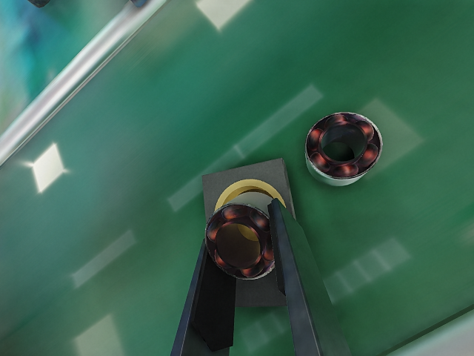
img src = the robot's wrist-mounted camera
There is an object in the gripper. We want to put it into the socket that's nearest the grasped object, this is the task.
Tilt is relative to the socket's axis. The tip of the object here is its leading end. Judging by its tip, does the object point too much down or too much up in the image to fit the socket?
up
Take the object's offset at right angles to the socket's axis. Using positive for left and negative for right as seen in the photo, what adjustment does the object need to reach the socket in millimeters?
+6.3 mm
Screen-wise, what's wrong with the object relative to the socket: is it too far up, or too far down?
It's too far down on the screen.
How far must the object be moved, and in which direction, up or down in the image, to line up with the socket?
4.7 mm up
